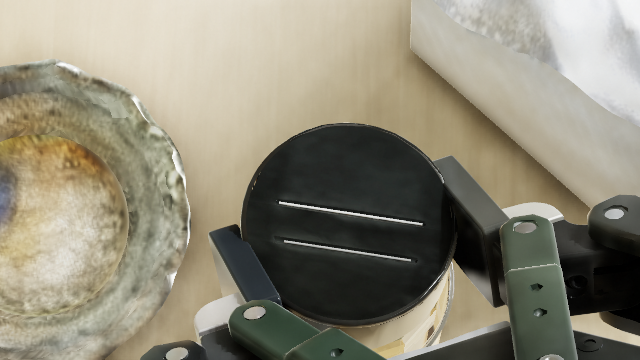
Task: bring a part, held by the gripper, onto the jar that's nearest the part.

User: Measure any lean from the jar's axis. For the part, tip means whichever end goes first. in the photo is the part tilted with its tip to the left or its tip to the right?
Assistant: left
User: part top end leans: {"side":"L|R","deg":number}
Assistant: {"side":"R","deg":4}
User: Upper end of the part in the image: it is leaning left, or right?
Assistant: right
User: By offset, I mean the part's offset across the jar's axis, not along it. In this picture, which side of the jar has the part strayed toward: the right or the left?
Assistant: It has strayed toward the left.
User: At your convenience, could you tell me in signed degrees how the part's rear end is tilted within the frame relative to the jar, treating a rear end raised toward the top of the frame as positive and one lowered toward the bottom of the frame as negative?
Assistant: +6°
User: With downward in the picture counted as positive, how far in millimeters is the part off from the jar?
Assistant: -3.3 mm
